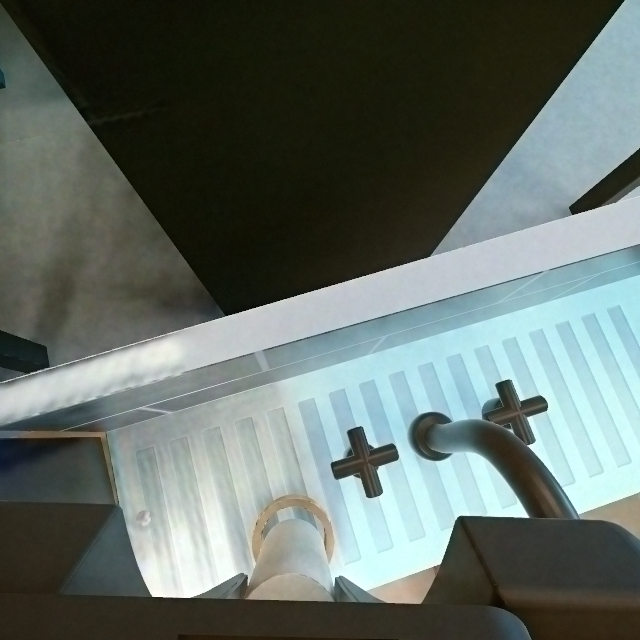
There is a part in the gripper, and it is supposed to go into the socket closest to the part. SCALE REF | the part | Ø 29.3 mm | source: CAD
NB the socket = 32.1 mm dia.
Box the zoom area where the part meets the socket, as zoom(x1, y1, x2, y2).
zoom(210, 480, 370, 640)
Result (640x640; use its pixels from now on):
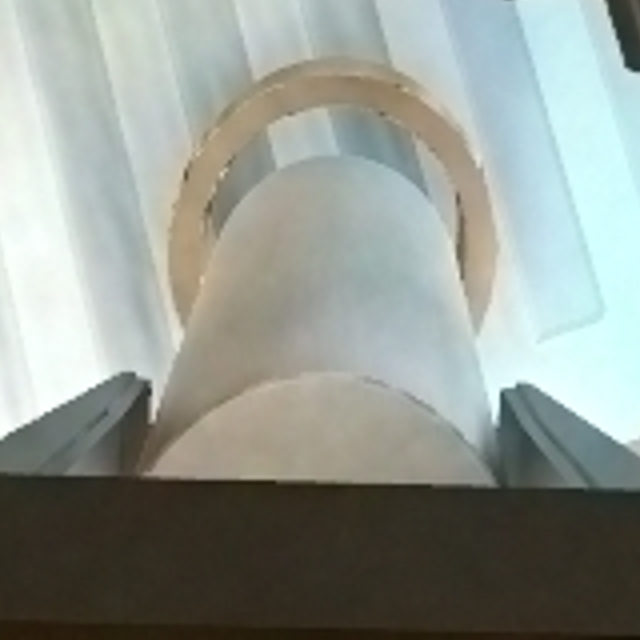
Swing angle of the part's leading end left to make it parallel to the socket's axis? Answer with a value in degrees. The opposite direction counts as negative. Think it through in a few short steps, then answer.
Leading end at (333, 290)
50 mm back along its center line: (325, 430)
If it were straight, that would be at (331, 437)
The difference has a component of 6.4 px left
At about 11.3 px/mm, that's 6.4 / 11.3 = 0.6 mm
Its back end leans asin(0.6 / 50) = 1° that way, so its leading end points right
Final answer: 1
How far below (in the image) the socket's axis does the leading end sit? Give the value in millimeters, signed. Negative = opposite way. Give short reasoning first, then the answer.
Leading end at (333, 290), socket at (333, 249)
Gap along the axis ≈ 10.7 mm
Pushed straight in, it lands at (333, 267)
Its miss has a component of 18.2 px down in the image
Scale that way ≈ 8.97 px/mm
Offset = 18.2 / 8.97 = 2.0 mm
Final answer: 2.0
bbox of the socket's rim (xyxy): [201, 106, 465, 395]
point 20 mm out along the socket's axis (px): (333, 291)
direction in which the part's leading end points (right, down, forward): [-0.05, 0.27, 0.96]
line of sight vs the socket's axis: 12 degrees
